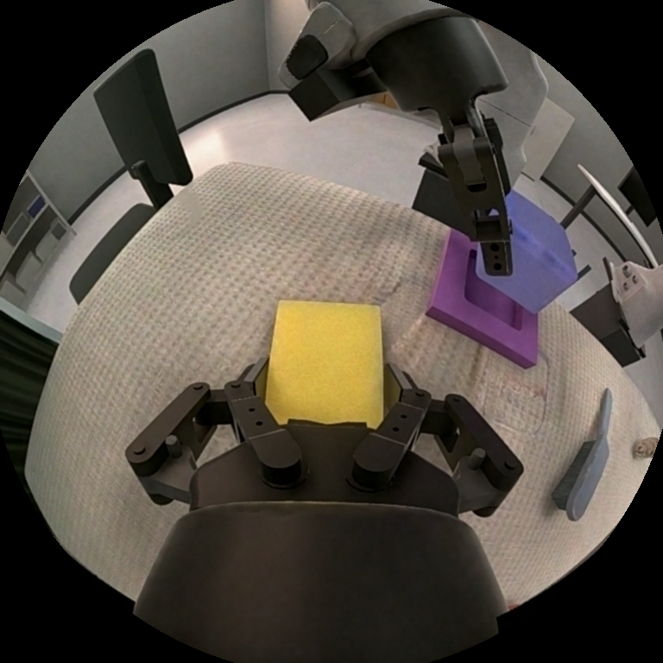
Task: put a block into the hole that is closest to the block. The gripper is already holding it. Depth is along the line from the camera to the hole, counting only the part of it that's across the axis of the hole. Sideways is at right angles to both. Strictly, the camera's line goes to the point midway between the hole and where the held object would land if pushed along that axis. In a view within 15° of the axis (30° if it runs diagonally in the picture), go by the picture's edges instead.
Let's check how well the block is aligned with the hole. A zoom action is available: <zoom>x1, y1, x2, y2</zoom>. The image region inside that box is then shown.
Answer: <zoom>400, 200, 580, 380</zoom>
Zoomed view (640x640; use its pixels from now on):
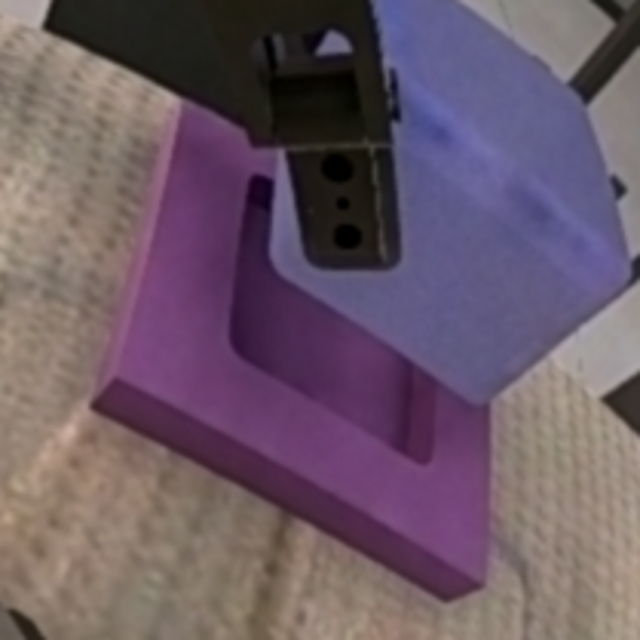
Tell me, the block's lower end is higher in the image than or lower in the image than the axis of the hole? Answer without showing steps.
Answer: higher
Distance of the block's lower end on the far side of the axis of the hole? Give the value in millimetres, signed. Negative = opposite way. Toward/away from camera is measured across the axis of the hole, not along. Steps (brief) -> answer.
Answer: Lower end at (384, 244), hole at (344, 308)
Gap along the axis ≈ 26.0 mm
Pushed straight in, it lands at (330, 299)
Its miss has a component of 4.9 px towards the camera
Scale that way ≈ 2.09 px/mm
Offset = 4.9 / 2.09 = 2.3 mm
Final answer: -2.3
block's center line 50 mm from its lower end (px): (500, 114)
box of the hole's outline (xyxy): [221, 163, 434, 475]
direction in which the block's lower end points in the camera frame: [-0.04, 0.39, 0.92]
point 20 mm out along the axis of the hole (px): (385, 267)
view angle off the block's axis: 58 degrees
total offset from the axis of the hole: 5.0 mm
